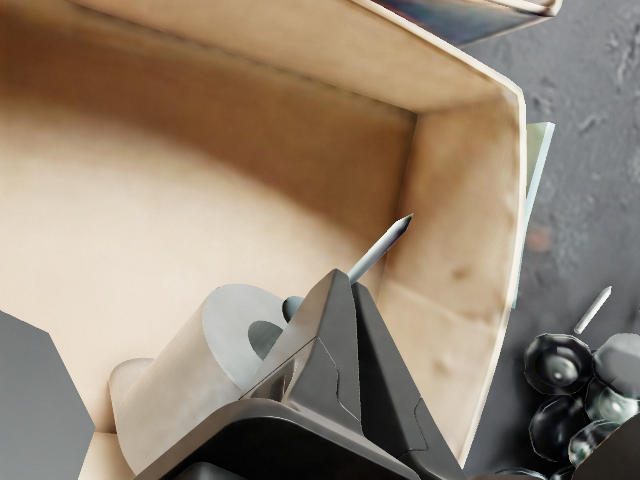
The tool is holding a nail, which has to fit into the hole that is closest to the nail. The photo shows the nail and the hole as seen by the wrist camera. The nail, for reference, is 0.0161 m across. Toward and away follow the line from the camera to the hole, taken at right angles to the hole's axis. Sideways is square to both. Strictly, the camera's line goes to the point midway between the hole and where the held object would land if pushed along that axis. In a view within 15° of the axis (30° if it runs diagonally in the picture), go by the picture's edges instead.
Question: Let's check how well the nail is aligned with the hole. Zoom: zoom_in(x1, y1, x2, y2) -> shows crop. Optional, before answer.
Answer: zoom_in(200, 200, 450, 450)
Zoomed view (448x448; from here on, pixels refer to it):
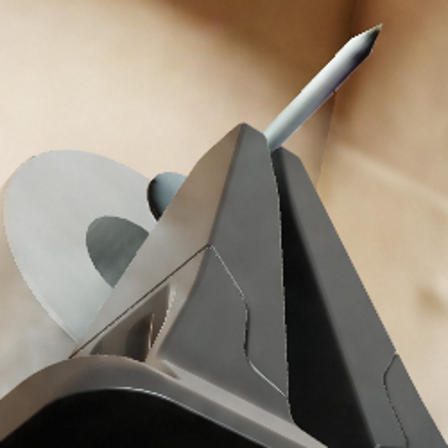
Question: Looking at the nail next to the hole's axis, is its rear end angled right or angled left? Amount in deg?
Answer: 0°
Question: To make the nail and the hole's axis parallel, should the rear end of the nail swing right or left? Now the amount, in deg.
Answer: 0°
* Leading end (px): (188, 223)
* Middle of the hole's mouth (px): (134, 261)
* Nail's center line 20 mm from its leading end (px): (277, 129)
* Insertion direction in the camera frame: [-0.61, 0.68, 0.41]
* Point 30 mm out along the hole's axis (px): (263, 126)
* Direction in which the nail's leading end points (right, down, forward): [-0.61, 0.68, 0.40]
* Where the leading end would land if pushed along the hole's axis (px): (142, 270)
